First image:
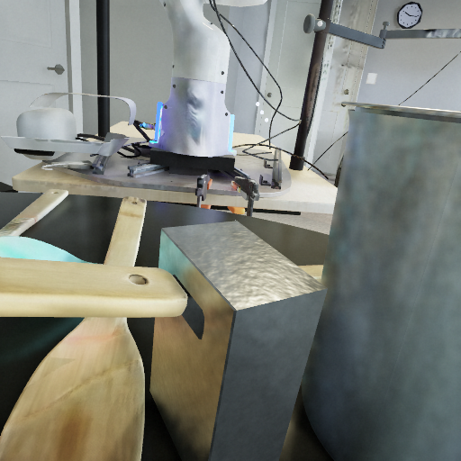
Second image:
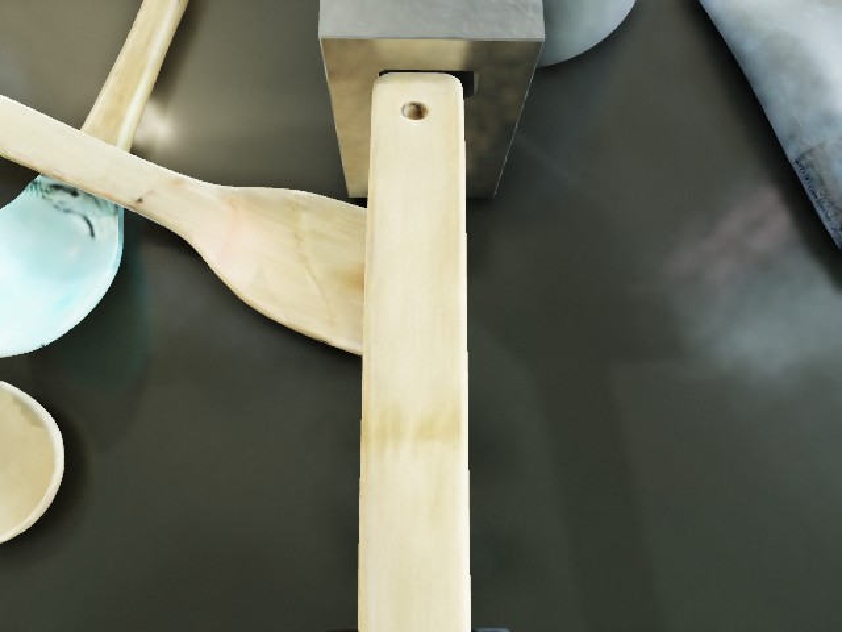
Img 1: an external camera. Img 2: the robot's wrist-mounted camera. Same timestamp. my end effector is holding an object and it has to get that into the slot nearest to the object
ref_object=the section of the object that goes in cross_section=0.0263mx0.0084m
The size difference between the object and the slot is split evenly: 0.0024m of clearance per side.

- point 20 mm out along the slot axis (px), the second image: x=428, y=142
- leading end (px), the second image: x=417, y=79
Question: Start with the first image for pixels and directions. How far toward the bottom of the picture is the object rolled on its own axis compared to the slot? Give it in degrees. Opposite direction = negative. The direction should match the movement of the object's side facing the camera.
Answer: -1
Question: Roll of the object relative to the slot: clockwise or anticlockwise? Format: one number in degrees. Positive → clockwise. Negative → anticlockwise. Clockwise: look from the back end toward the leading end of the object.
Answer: -1
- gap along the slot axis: 2.2 mm
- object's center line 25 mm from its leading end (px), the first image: x=113, y=290
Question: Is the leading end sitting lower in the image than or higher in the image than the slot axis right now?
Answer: higher
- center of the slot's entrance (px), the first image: x=185, y=305
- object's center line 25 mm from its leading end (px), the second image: x=417, y=144
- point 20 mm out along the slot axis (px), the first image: x=134, y=316
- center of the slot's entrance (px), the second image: x=427, y=84
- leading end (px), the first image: x=178, y=290
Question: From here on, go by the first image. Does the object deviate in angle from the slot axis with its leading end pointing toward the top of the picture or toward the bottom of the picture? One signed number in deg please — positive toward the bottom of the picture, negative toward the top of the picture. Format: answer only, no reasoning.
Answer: 9
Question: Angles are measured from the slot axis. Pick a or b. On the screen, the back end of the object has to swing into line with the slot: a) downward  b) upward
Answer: a
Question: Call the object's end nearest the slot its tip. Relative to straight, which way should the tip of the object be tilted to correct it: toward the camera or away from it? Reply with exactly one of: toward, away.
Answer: toward
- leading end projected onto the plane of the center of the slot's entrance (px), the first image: x=183, y=289
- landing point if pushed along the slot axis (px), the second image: x=417, y=73
